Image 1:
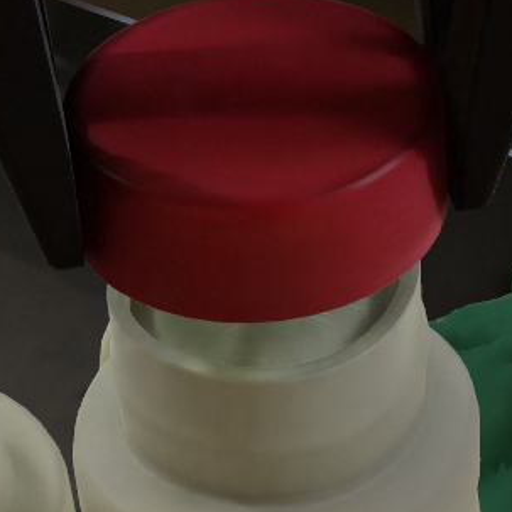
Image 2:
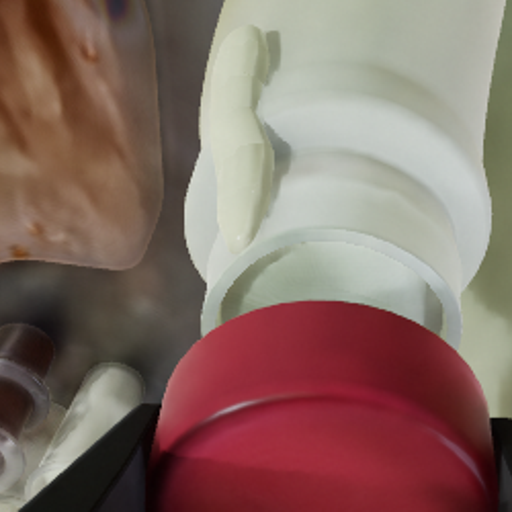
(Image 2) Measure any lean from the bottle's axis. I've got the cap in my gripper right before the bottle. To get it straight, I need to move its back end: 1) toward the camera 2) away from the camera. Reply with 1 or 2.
2
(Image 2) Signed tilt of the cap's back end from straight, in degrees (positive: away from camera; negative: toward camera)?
-2°
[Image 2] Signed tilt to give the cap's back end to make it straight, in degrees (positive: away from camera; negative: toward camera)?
+2°
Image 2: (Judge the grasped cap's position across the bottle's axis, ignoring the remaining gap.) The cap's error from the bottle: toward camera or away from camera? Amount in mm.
Away from camera, 3.5 mm.
